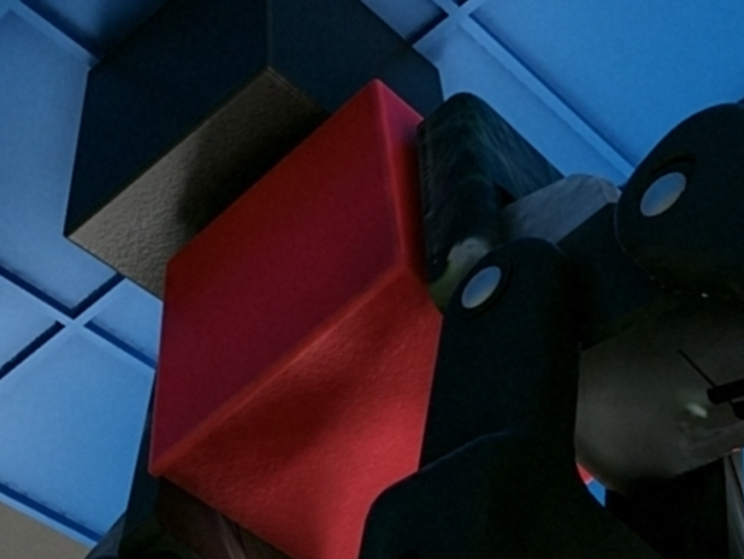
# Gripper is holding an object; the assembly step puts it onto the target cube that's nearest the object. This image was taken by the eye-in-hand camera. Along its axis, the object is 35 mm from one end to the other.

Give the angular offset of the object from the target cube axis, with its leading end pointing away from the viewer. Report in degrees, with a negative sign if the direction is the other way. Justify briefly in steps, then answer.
Leading end at (372, 254)
30 mm back along its center line: (392, 427)
If it were straight, that would be at (392, 447)
The difference has a component of 19.0 px toward the viewer
At about 6.43 px/mm, that's 19.0 / 6.43 = 3.0 mm
Its tail end leans asin(3.0 / 30) = 6° that way, so its leading end points away from the viewer
=> +6
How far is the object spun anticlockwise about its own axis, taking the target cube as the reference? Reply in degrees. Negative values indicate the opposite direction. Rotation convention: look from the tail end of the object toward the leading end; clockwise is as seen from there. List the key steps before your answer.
Across its leading end, its midline runs from (271, 338) to (479, 165)
Matched to the target cube, that would run from (270, 337) to (480, 166)
So it's rolled about 1° anticlockwise
=> +1
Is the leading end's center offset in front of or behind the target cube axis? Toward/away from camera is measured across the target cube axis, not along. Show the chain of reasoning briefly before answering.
Leading end at (372, 254), target cube at (269, 233)
Gap along the axis ≈ 3.7 mm
Pushed straight on, it lands at (370, 234)
Its miss has a component of 7.8 px away from the viewer
Scale that way ≈ 6.19 px/mm
Offset = 7.8 / 6.19 = 1.3 mm
=> Behind
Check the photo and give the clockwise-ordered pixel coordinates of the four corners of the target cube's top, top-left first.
(58, 237), (266, 62), (472, 228), (271, 376)
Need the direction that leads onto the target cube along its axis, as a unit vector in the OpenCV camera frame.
[-0.11, -0.62, 0.78]
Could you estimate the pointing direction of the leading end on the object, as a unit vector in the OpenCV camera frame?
[-0.11, -0.54, 0.84]
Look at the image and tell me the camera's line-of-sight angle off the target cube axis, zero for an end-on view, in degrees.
41 degrees
